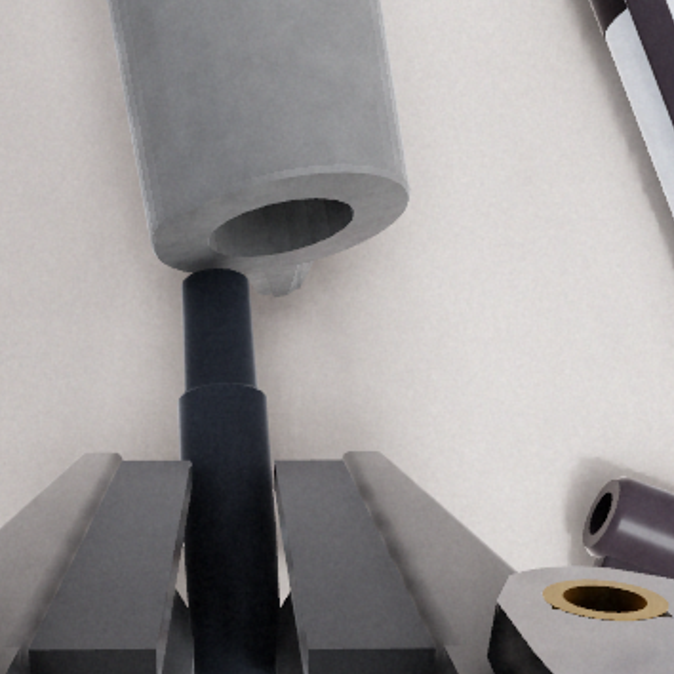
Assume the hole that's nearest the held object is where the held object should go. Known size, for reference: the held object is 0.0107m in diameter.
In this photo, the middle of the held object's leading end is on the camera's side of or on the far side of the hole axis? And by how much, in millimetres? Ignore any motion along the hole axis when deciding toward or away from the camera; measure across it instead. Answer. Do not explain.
7.6 mm to the far side
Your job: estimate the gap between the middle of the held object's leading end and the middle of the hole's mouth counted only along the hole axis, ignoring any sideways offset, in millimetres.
2.2
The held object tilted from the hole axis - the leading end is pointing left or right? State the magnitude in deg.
6 degrees right
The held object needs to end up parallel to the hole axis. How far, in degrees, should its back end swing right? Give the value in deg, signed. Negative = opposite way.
6
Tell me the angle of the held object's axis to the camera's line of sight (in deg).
63
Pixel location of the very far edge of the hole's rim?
[282, 253]
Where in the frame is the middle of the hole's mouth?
[280, 229]
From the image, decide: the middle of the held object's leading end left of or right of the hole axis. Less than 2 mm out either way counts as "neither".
Left
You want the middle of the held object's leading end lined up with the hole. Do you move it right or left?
Right
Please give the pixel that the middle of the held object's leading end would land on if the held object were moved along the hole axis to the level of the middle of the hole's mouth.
[212, 266]
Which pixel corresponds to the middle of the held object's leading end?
[215, 285]
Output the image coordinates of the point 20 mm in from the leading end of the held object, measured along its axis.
[225, 451]
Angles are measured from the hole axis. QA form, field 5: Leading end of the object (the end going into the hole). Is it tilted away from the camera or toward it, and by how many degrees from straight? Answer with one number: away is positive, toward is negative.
11°
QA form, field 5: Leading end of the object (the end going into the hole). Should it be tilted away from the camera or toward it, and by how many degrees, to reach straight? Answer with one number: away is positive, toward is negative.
-11°
